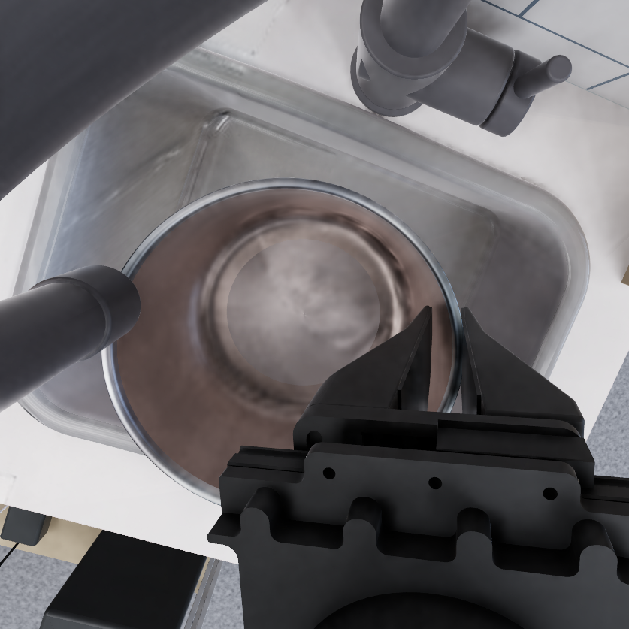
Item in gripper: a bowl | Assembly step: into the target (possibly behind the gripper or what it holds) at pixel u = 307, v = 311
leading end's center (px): (304, 313)
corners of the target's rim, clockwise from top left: (111, 34), (595, 229), (462, 529), (5, 398)
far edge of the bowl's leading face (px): (277, 400)
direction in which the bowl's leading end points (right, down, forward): [-0.07, -0.16, 0.98]
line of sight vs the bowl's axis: 18°
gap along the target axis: 3.2 mm
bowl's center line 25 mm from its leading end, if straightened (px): (298, 332)
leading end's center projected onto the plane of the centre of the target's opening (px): (305, 311)
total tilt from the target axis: 1°
